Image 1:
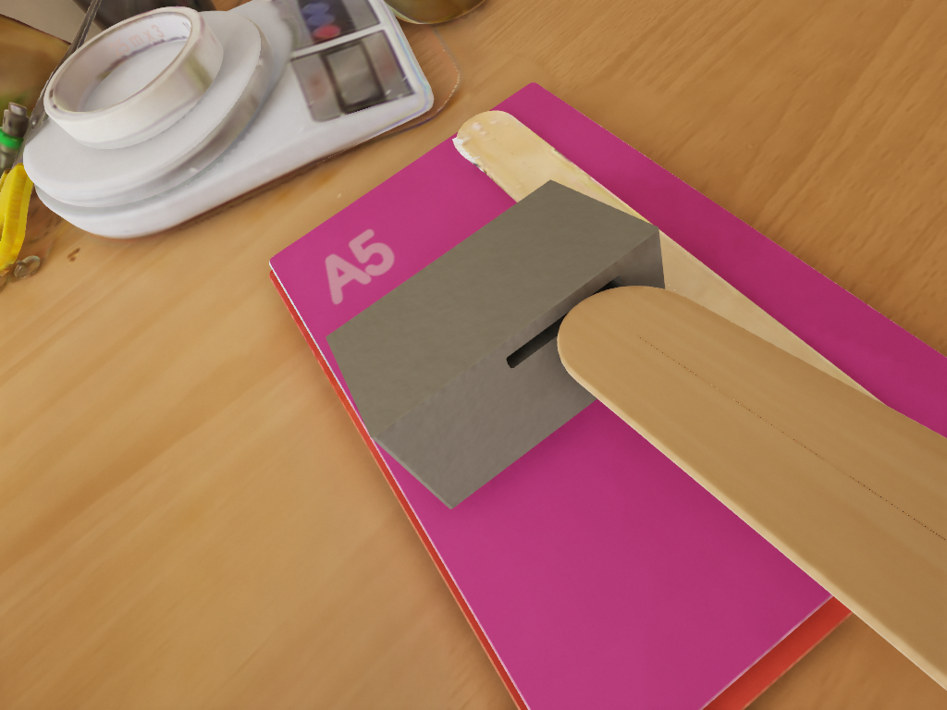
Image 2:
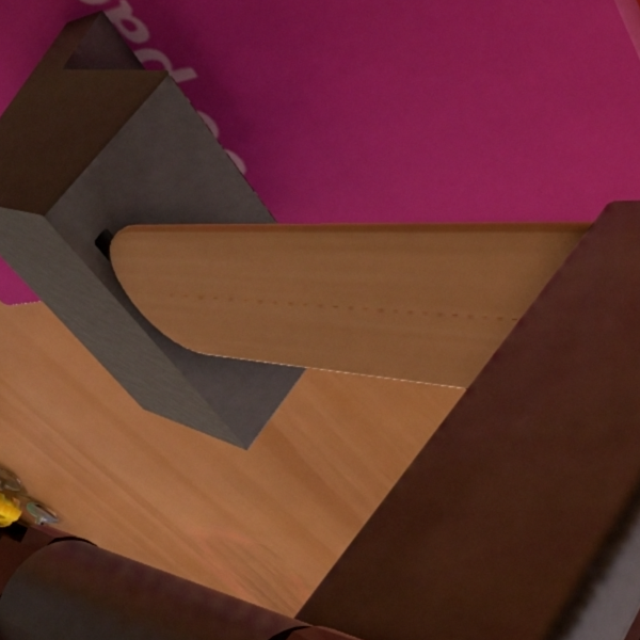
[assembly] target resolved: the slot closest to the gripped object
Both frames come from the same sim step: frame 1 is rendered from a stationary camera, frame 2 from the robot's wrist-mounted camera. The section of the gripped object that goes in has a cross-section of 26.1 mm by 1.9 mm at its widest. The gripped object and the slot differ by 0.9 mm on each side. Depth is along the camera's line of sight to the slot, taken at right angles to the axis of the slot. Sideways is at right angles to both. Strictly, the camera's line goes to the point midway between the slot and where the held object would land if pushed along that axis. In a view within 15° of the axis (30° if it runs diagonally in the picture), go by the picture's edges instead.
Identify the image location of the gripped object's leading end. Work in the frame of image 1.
(582, 303)

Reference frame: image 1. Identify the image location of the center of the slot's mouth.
(565, 321)

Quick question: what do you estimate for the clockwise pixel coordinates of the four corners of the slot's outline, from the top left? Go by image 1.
(504, 358), (620, 273), (623, 286), (511, 369)

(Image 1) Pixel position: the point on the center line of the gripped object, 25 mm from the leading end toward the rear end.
(697, 380)

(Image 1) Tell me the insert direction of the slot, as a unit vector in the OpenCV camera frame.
[-0.46, -0.53, 0.71]

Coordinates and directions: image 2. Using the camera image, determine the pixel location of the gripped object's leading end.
(127, 287)

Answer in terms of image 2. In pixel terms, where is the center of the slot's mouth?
(145, 288)

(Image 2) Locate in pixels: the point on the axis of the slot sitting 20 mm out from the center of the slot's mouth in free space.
(216, 307)

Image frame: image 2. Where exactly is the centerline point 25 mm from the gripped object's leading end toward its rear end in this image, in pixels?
(219, 295)

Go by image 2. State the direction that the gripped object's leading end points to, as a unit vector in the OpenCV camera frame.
[-0.63, -0.03, 0.77]

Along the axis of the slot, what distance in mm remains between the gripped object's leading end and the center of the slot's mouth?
1.3 mm

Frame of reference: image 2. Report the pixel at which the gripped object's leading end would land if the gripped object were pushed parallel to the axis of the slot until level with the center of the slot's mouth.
(122, 286)

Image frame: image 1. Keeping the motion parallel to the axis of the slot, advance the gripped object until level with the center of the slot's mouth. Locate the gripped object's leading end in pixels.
(578, 299)

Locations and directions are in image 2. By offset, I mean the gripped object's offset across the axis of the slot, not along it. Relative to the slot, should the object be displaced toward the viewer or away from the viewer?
Away from the viewer

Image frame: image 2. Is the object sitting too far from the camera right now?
No

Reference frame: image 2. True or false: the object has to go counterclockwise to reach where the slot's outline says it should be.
True.

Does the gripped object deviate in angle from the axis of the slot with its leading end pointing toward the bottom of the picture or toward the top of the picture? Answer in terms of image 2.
down

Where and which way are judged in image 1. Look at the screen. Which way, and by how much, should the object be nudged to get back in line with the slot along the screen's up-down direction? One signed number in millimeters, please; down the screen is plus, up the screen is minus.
+4.7 mm

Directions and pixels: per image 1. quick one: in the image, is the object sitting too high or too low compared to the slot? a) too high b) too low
a
